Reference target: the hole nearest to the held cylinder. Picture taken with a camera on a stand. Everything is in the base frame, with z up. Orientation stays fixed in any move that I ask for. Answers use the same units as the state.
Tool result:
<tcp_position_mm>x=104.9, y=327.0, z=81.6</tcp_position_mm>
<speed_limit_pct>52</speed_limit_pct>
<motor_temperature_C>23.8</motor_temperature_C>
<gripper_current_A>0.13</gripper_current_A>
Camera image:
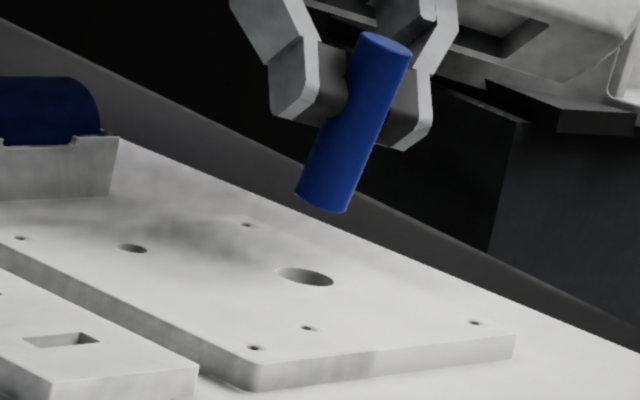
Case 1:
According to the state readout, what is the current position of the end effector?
x=104.9, y=327.0, z=81.6
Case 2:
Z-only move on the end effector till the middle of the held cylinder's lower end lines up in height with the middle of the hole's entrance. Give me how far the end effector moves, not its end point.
x=0.0, y=0.0, z=-21.9
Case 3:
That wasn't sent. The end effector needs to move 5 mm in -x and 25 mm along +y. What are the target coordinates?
x=99.9, y=352.0, z=81.6
